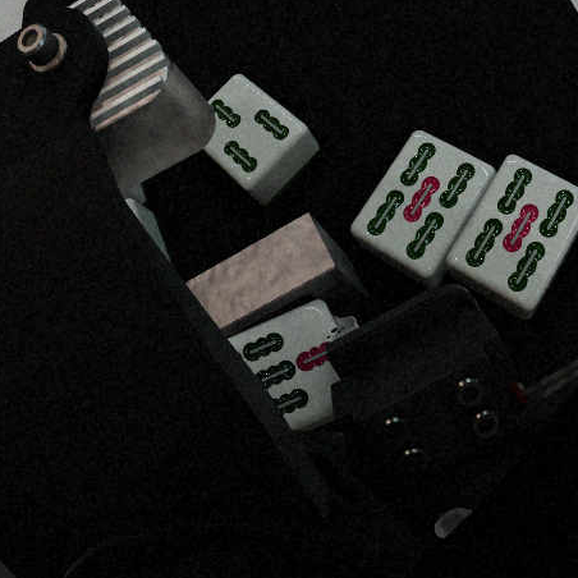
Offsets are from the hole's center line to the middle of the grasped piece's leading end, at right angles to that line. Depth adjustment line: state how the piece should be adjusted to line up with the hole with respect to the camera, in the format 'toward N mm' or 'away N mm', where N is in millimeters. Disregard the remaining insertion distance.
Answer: away 5 mm
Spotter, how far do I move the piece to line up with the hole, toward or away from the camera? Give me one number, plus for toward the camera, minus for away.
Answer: -5 mm
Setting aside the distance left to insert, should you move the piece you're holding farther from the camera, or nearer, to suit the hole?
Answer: Farther
